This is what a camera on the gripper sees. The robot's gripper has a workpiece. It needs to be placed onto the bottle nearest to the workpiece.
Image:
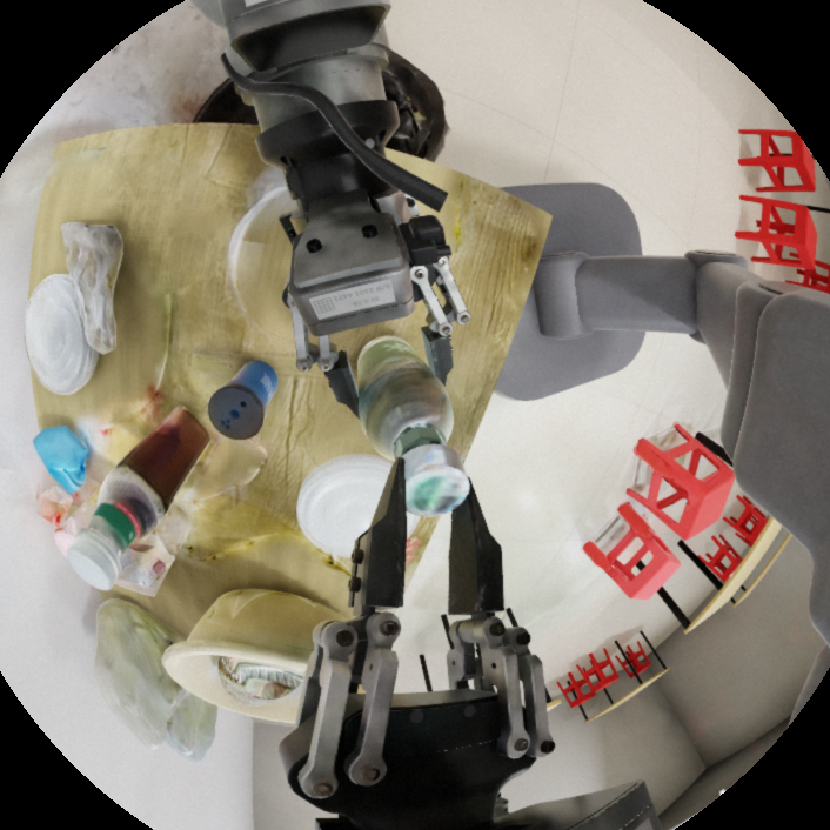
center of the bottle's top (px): (425, 459)
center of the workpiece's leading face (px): (428, 470)
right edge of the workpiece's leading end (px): (462, 459)
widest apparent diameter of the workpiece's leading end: 69 px
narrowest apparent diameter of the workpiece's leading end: 49 px
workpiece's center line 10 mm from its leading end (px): (432, 487)
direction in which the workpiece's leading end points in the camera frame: [-0.11, -0.59, 0.80]
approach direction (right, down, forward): [-0.18, -0.43, 0.88]
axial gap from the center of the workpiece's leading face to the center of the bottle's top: 13 mm
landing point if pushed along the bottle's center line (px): (422, 454)
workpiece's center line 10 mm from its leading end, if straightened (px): (434, 483)
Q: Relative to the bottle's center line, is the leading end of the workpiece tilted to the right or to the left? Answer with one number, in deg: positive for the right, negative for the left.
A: 7
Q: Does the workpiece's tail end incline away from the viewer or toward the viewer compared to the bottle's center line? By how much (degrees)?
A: away, 9 degrees
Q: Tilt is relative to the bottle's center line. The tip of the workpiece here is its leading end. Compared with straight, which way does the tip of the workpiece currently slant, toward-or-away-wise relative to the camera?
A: Toward the camera
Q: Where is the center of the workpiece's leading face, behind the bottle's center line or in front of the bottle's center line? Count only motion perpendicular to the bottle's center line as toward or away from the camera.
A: in front
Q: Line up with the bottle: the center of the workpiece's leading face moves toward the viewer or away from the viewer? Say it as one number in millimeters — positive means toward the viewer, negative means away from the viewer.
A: -3
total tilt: 11 degrees
